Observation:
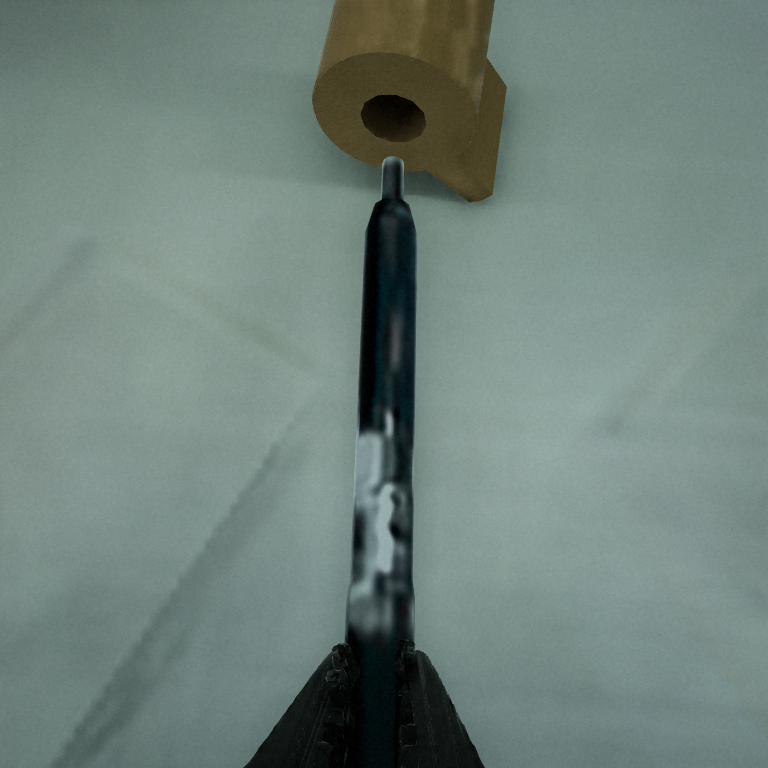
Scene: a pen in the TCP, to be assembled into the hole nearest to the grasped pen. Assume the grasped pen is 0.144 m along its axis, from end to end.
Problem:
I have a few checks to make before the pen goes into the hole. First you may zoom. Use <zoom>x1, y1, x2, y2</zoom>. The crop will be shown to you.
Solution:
<zoom>260, 30, 530, 300</zoom>
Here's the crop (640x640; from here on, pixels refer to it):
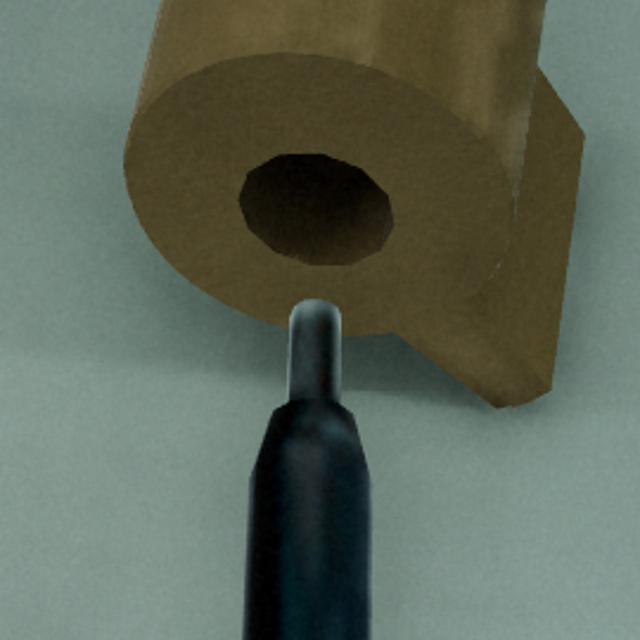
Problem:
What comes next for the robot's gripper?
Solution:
Tilt the pen's rear end 7.4° left and 3.9° away from the camera, pivoting on its leading end. Then guide it straight in.
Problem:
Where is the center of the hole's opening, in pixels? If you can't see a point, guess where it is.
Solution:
(316, 212)
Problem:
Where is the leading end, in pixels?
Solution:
(315, 316)
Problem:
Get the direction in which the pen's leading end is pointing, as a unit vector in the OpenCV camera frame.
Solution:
[0.03, -0.95, 0.33]
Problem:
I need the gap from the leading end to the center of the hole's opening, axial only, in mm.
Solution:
10.4 mm
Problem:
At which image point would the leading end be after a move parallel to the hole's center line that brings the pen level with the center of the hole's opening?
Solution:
(333, 220)
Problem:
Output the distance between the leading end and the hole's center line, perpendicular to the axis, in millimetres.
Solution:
1.8 mm
